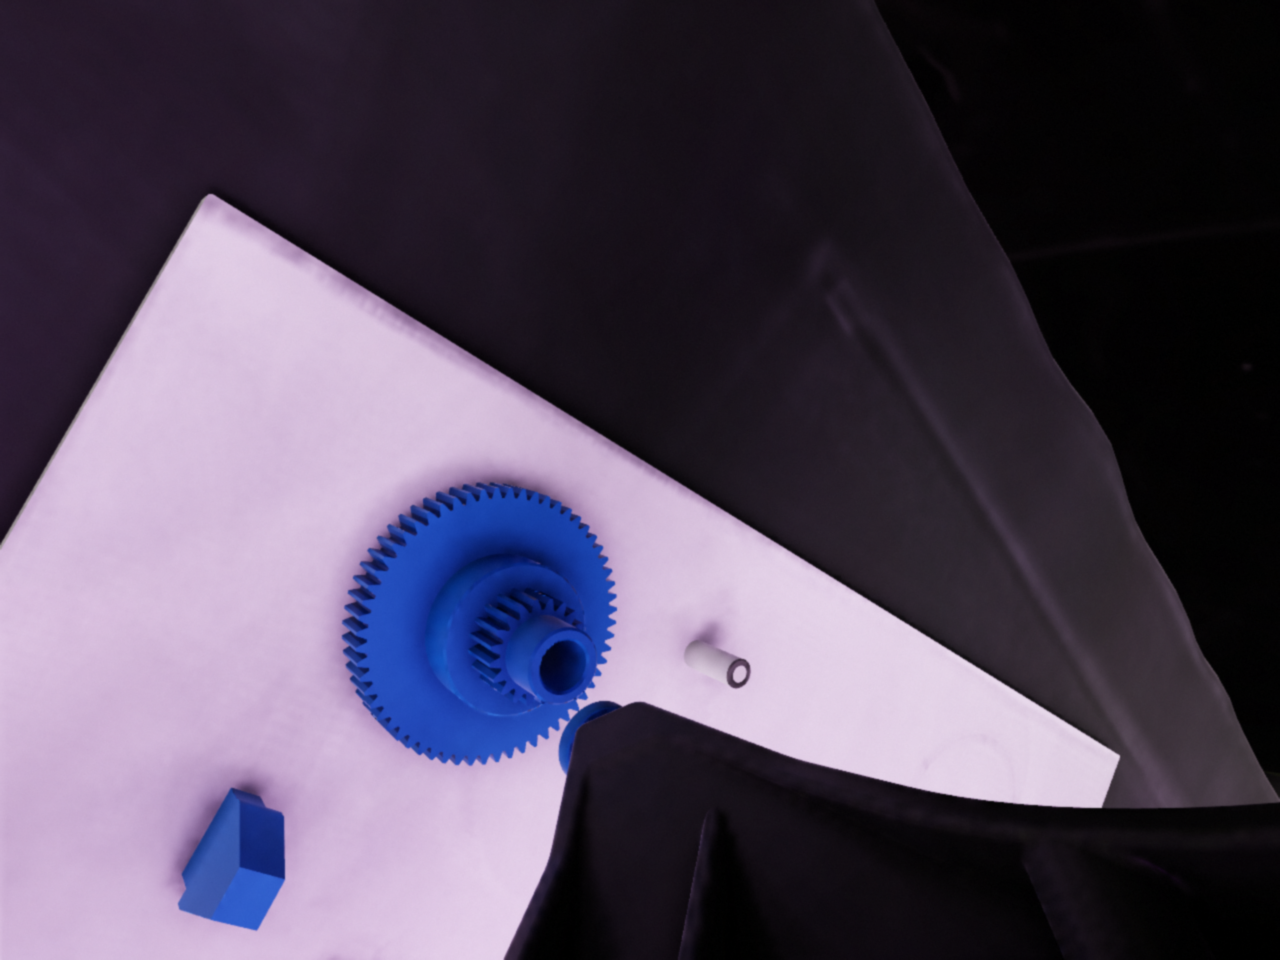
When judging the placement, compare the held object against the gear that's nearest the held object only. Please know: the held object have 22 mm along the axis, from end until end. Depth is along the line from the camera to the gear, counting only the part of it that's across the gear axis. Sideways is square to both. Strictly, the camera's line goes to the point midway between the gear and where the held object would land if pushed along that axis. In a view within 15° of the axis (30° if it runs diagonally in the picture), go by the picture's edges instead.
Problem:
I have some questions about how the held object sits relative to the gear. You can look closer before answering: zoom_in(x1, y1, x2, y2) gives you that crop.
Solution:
zoom_in(410, 610, 710, 910)
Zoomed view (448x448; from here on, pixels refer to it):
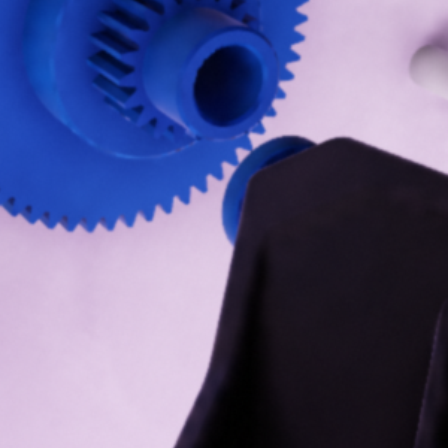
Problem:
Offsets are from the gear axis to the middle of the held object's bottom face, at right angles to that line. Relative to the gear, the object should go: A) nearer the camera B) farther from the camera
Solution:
B
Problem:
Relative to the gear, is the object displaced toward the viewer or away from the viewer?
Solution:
Toward the viewer
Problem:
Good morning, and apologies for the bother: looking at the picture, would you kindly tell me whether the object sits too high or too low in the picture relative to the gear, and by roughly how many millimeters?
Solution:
Too low, by 8 mm
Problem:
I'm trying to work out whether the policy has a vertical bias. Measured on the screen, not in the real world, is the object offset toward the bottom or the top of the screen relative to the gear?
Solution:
Bottom
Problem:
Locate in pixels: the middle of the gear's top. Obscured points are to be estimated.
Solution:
(230, 84)
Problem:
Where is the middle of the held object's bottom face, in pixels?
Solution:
(276, 196)
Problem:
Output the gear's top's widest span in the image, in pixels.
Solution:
122 px
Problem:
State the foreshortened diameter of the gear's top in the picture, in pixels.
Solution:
97 px
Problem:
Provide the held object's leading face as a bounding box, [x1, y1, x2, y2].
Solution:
[219, 134, 330, 259]
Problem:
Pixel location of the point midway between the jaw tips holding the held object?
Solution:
(335, 196)
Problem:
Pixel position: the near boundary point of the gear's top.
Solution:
(188, 56)
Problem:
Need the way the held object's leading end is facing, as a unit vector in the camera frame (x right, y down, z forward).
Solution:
[-0.54, -0.14, 0.83]
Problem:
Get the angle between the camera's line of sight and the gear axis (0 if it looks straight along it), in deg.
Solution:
34°
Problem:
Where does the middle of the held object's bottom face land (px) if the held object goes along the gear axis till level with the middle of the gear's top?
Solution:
(182, 131)
